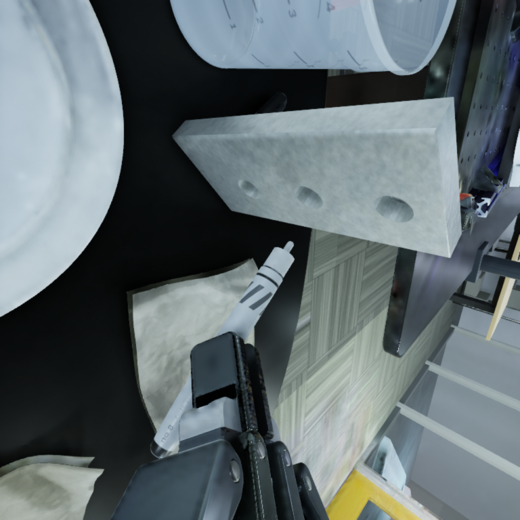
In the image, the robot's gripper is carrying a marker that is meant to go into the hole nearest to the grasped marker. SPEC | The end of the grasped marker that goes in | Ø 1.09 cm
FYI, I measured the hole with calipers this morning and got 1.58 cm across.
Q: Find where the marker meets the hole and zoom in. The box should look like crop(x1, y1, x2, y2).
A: crop(220, 160, 370, 310)
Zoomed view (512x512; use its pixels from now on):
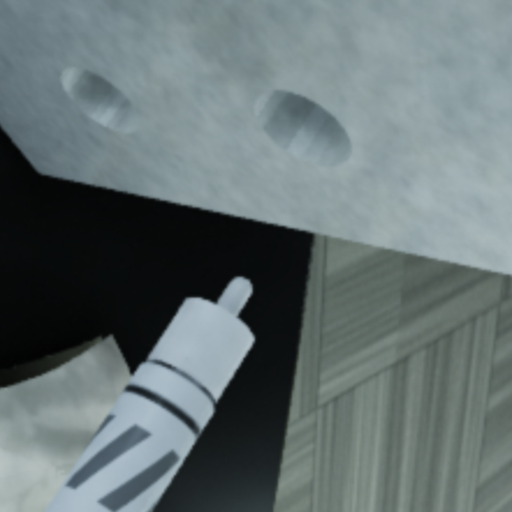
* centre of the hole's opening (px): [302, 129]
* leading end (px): [246, 279]
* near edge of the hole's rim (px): [317, 103]
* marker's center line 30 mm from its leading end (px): [132, 458]
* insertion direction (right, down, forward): [0.53, -0.80, 0.27]
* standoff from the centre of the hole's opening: 2.33 cm
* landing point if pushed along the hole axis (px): [327, 154]
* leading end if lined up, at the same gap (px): [218, 254]
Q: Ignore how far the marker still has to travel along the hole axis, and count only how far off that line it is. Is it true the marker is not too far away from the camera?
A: No
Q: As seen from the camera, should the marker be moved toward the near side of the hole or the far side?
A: near
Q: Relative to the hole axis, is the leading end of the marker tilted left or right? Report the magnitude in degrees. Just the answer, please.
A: 0°
